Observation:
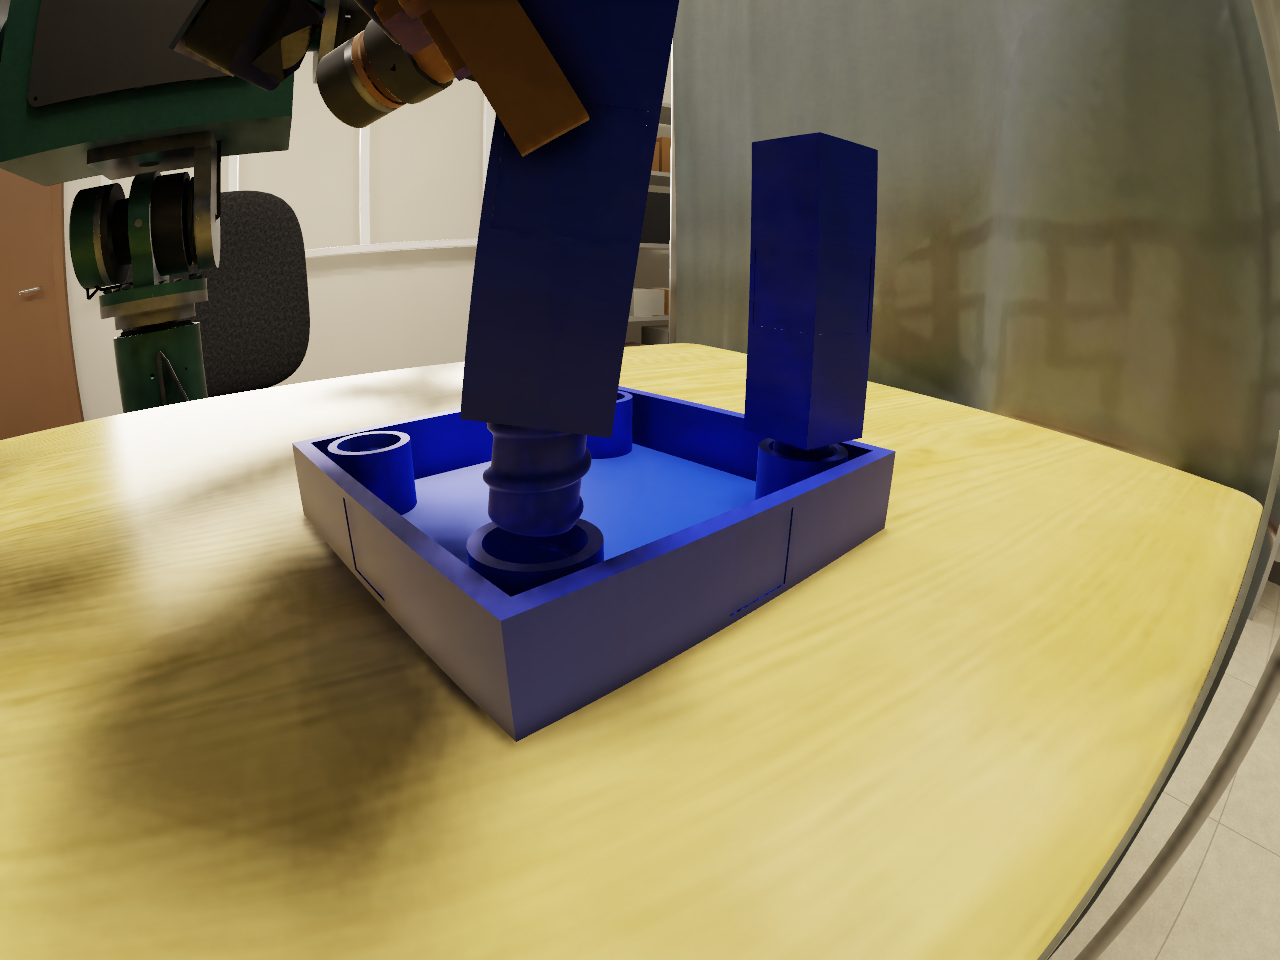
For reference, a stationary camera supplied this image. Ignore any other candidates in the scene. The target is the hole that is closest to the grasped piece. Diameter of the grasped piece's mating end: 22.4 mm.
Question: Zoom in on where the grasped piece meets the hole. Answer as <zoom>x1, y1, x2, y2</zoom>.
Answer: <zoom>270, 80, 830, 640</zoom>
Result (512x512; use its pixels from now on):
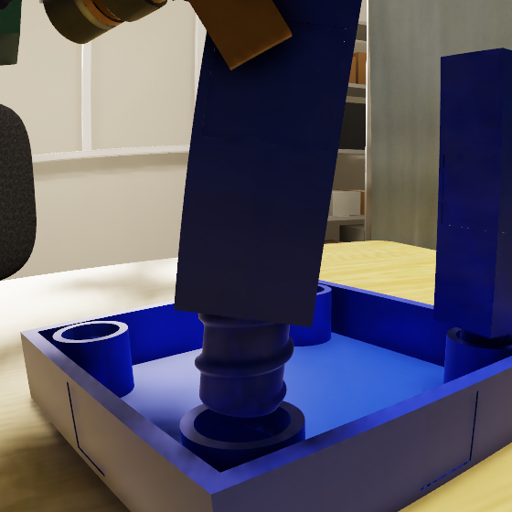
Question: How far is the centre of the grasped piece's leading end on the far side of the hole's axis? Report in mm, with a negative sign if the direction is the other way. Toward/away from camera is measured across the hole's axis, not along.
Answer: -0.4
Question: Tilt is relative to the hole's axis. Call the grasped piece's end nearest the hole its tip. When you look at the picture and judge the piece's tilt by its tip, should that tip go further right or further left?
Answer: The tip should go further right.
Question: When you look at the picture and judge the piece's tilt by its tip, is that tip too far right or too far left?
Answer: The tip is too far left.
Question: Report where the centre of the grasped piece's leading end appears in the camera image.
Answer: (239, 400)
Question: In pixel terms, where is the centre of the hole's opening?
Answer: (242, 420)
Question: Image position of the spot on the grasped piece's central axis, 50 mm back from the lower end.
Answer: (263, 195)
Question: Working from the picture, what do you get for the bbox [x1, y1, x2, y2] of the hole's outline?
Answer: [193, 401, 290, 442]
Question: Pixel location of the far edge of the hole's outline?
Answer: (241, 401)
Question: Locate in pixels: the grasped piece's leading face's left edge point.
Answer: (198, 397)
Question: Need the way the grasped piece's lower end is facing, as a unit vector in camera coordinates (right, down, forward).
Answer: [-0.15, 0.93, 0.33]
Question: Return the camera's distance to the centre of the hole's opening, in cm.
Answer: 14.6 cm
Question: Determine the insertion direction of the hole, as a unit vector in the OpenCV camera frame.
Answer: [-0.01, 0.94, 0.33]
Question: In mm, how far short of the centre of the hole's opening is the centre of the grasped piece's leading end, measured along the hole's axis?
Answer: 5.4 mm
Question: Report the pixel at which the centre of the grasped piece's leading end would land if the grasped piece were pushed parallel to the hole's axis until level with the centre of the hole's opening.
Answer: (241, 420)
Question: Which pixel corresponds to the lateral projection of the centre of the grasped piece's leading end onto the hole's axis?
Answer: (241, 400)
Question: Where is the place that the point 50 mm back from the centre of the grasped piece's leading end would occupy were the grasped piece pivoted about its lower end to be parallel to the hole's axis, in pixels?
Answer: (231, 193)
